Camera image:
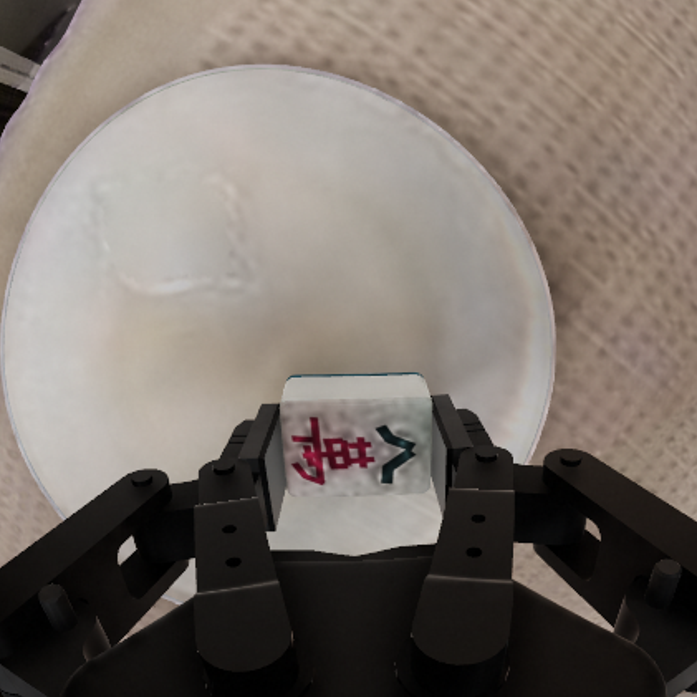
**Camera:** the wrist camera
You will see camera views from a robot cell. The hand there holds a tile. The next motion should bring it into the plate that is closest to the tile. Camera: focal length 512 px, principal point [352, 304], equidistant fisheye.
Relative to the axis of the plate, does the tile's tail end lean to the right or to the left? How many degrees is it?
Right, 2 degrees
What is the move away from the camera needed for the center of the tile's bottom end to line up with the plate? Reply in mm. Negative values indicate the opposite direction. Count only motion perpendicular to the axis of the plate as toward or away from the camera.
-5
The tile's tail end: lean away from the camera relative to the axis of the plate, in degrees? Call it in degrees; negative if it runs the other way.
6
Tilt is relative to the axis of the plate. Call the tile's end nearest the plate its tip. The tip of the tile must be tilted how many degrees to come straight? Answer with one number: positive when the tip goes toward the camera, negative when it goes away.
-6°
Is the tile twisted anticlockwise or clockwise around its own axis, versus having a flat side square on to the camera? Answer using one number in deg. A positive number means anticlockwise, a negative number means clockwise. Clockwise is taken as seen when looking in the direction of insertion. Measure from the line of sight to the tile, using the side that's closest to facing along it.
-1
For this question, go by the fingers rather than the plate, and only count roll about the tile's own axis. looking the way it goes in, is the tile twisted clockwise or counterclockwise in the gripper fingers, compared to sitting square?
clockwise
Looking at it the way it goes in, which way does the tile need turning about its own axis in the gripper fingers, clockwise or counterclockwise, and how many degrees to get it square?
2° counterclockwise
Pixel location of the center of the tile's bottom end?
[356, 420]
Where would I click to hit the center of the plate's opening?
[251, 355]
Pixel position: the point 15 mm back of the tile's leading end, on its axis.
[357, 445]
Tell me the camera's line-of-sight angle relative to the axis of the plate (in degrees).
18 degrees
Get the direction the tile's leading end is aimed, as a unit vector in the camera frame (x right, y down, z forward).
[-0.01, -0.26, 0.96]
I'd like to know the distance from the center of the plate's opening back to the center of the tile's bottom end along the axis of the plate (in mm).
17 mm
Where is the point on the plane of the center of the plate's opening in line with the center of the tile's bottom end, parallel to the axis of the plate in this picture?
[356, 403]
